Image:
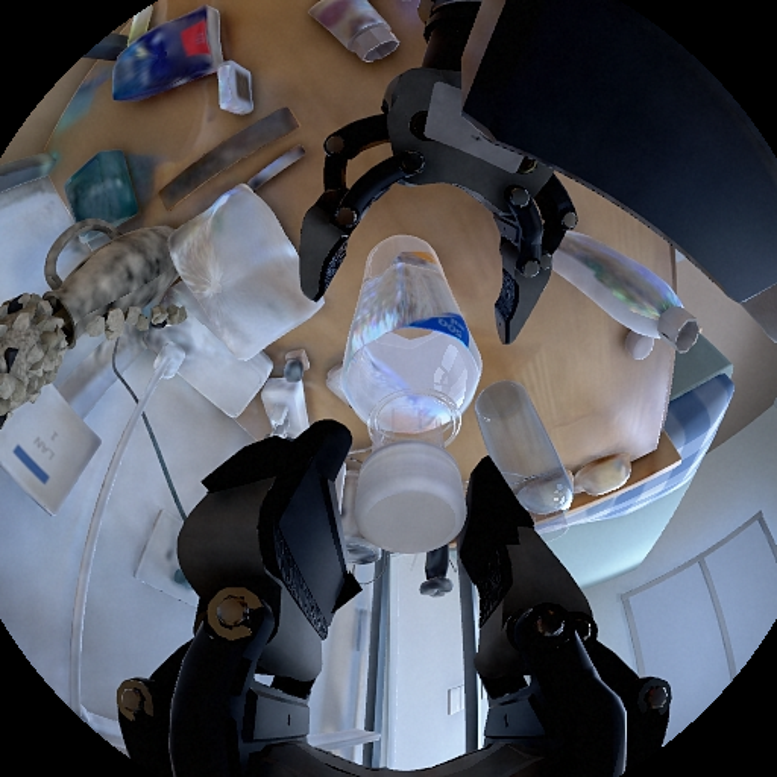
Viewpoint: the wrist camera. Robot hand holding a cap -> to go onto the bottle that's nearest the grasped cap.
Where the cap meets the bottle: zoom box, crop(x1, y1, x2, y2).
crop(330, 360, 530, 560)
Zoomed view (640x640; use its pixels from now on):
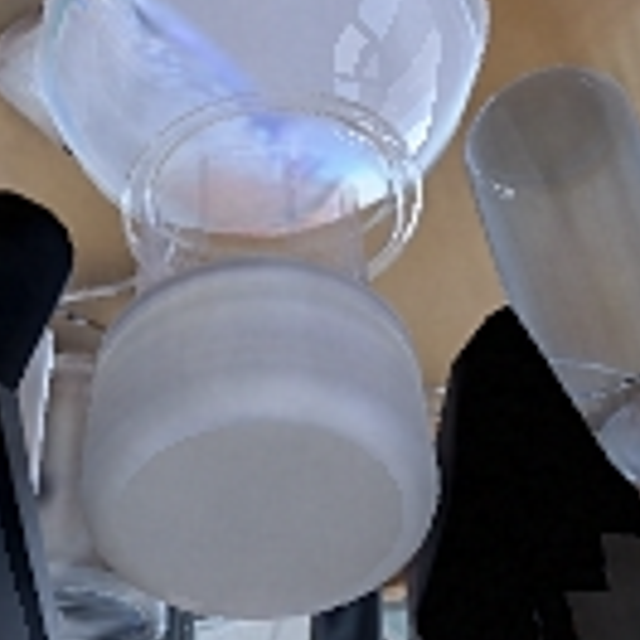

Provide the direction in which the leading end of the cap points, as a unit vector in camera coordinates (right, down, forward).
[0.04, -0.40, 0.91]

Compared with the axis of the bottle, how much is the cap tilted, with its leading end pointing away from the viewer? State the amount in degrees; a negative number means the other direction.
15

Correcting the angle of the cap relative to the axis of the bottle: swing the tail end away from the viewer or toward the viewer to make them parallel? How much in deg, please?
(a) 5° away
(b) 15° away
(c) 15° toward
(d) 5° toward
b

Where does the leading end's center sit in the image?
[256, 385]

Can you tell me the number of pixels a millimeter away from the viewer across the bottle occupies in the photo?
6.1

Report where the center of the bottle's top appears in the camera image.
[254, 319]

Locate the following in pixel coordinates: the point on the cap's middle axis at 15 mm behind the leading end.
[259, 504]

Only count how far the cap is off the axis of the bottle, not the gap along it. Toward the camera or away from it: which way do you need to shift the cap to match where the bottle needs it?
Away

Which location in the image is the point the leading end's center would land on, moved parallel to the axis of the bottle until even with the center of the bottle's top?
[253, 303]

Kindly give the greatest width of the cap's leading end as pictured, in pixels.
322 px

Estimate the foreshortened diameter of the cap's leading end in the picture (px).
243 px

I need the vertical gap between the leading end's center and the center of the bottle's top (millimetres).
9.9 mm
